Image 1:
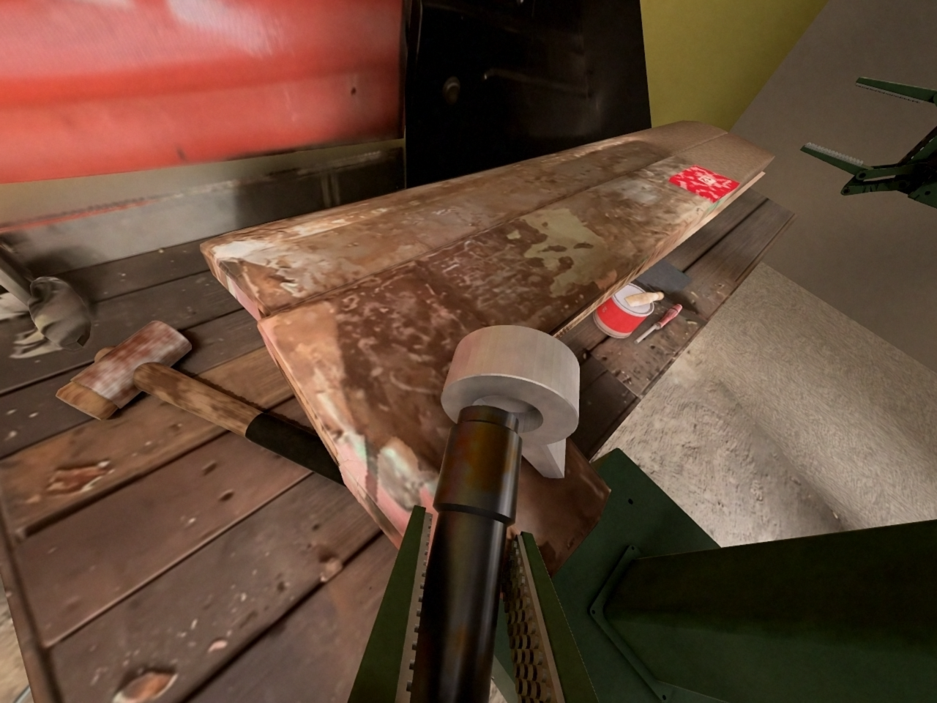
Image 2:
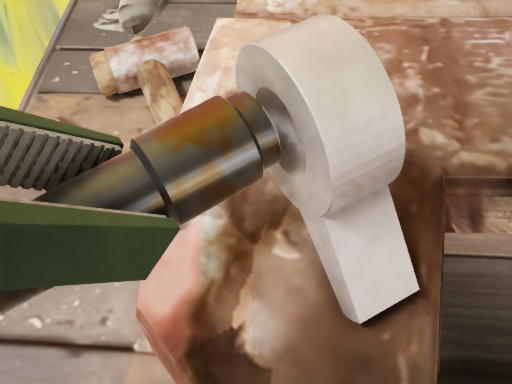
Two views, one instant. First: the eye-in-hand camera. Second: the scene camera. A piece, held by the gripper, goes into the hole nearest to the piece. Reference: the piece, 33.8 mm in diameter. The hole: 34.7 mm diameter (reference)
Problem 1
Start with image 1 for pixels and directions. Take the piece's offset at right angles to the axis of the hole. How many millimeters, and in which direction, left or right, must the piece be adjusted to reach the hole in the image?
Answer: 8.1 mm, right

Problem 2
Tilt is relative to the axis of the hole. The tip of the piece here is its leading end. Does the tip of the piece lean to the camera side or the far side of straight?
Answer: It leans to the camera side, by 3°.

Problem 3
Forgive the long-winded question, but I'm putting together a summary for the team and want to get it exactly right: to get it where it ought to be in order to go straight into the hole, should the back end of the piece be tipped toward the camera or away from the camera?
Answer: Toward

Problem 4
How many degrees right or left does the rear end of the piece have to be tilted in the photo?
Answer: 2° left.
